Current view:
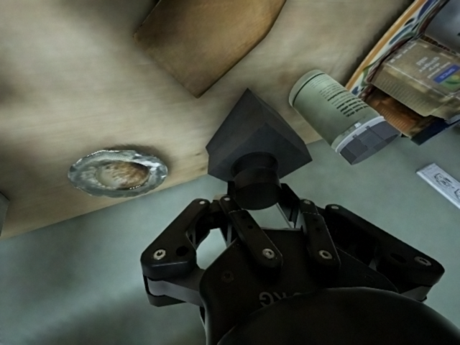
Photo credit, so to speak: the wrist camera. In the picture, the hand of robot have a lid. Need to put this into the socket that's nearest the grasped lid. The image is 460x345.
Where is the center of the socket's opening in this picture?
[255, 169]

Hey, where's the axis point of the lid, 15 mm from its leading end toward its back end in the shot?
[257, 194]

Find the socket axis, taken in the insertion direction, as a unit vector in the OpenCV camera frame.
[-0.02, -0.79, 0.62]

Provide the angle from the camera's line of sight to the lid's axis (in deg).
51

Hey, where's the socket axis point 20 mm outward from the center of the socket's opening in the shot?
[257, 184]

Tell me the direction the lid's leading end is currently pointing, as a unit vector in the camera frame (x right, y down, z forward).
[-0.03, -0.73, 0.68]

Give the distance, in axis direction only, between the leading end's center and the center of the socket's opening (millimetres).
18

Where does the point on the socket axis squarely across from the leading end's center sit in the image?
[257, 182]

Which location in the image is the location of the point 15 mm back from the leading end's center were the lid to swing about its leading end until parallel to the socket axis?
[256, 194]

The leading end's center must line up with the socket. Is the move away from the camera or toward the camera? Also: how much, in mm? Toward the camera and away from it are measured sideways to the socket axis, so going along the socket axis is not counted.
1 mm away

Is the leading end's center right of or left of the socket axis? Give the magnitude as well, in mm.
2 mm left

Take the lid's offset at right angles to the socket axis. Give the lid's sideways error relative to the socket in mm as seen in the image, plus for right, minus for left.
-2 mm

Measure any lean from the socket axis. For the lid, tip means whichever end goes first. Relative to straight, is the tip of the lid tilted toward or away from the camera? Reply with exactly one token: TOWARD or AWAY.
AWAY
